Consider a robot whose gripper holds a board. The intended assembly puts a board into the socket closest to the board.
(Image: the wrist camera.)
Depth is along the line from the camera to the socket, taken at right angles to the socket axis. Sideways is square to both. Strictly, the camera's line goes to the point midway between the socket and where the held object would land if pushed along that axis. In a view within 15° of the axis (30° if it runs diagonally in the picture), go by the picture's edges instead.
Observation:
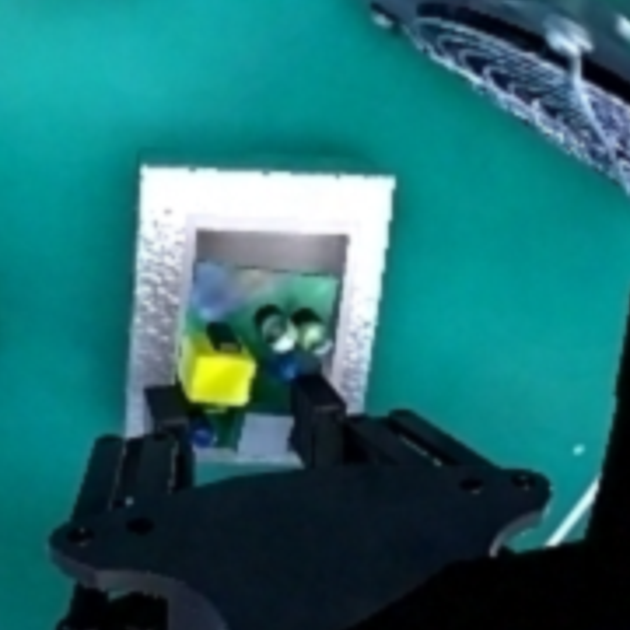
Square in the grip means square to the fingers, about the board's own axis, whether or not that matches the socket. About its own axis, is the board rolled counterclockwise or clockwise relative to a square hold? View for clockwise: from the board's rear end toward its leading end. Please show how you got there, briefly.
Across its leading end, its midline runs from [178, 354] to [317, 367]
Square in the fingers, that would run from [177, 366] to [319, 355]
So it's rolled about 10° clockwise
=> Clockwise
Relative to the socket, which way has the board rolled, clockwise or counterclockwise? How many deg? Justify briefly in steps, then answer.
Across its leading end, its midline runs from [178, 354] to [317, 367]
Matched to the socket, that would run from [177, 361] to [318, 360]
So it's rolled about 6° clockwise
=> Clockwise, 6°
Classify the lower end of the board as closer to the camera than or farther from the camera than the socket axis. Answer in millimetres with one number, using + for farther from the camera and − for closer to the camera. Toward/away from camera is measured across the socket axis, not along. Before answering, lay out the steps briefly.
Leading end at [249, 361], socket at [264, 327]
Gap along the axis ≈ 14.3 mm
Pushed straight in, it lands at [241, 339]
Its miss has a component of 2.9 px farther from the camera
Scale that way ≈ 3.47 px/mm
Offset = 2.9 / 3.47 = 0.8 mm
=> 0.8
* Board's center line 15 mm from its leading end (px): [264, 385]
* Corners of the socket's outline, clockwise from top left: [196, 228], [349, 234], [325, 415], [181, 413]
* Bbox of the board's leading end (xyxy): [161, 260, 337, 451]
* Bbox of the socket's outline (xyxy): [181, 228, 349, 415]
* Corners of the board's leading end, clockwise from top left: [195, 260], [337, 276], [297, 451], [161, 442]
